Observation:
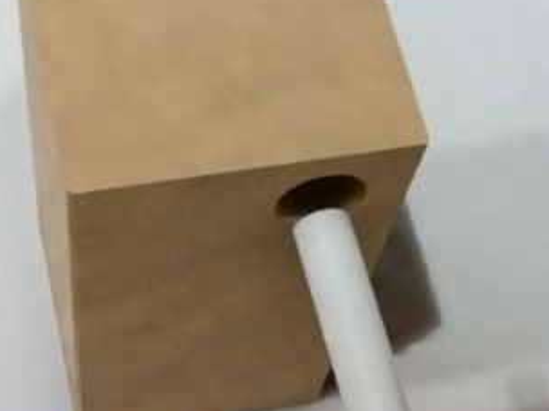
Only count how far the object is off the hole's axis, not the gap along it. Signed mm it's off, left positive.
0.8 mm

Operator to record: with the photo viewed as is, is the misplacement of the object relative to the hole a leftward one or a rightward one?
Leftward

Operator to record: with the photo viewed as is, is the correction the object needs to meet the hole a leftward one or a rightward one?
Rightward

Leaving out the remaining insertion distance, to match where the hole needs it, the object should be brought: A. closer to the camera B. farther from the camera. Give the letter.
A

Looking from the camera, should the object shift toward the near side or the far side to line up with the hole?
Near side

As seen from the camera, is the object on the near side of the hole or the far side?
far
